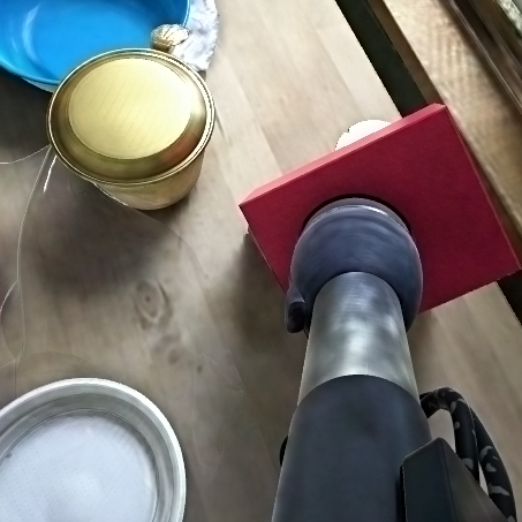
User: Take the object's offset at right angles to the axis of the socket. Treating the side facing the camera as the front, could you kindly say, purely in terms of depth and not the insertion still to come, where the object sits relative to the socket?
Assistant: In front of it

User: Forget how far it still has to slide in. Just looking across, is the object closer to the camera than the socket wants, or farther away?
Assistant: closer

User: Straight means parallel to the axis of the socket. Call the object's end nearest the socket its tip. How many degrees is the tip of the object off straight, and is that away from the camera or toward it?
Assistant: 2.4°, toward the camera
